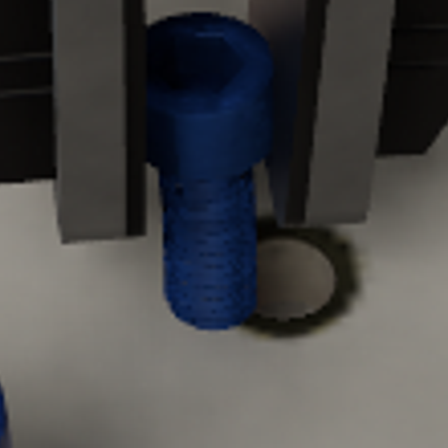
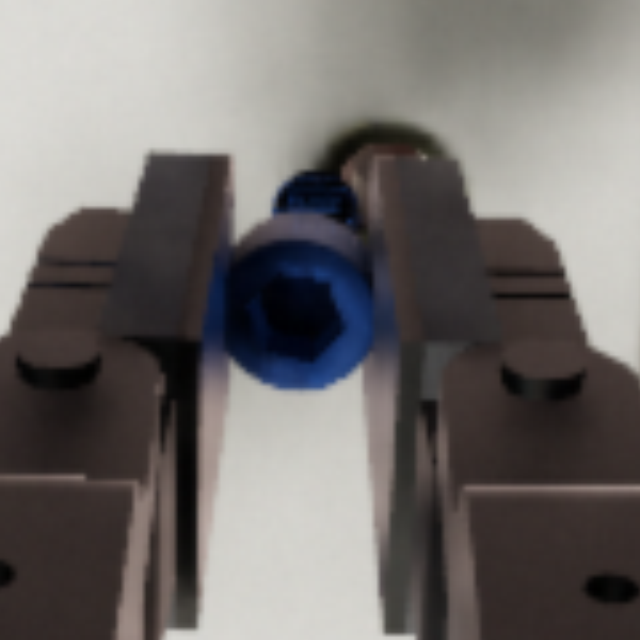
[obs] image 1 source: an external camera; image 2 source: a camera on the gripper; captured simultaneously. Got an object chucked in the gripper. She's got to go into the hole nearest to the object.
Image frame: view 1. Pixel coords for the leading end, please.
(210, 298)

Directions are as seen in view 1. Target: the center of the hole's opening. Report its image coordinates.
(282, 274)

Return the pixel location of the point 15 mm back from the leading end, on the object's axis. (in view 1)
(203, 174)

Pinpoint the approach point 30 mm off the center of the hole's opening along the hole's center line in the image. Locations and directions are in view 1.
(266, 50)

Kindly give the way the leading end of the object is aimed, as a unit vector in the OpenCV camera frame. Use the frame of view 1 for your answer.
[0.14, 0.73, 0.67]

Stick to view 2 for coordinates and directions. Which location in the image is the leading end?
(317, 210)

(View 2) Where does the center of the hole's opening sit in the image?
(389, 190)

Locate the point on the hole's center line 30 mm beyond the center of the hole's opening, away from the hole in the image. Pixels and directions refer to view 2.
(366, 345)

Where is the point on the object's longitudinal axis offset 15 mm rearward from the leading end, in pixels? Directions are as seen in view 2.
(307, 262)

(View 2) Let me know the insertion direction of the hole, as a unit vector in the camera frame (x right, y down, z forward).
[0.15, -0.27, 0.95]

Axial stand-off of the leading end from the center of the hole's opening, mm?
0.7 mm

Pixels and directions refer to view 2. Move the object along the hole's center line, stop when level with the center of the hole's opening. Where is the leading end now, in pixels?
(317, 206)

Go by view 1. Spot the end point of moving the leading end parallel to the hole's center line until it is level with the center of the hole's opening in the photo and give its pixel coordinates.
(211, 302)

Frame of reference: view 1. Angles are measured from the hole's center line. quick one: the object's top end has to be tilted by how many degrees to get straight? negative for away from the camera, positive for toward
+7°

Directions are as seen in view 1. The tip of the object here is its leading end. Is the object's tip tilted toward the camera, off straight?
Yes.

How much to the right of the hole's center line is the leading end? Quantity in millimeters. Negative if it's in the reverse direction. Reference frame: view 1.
-6.3

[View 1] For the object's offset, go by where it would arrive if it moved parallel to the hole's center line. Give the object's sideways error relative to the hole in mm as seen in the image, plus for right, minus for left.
-6.3 mm

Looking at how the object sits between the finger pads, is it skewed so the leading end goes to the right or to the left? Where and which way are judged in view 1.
Right

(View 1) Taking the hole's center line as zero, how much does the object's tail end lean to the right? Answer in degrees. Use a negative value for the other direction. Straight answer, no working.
1

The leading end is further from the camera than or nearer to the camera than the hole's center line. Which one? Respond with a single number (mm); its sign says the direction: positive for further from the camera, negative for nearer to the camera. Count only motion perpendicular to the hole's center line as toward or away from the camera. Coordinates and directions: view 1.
-2.4
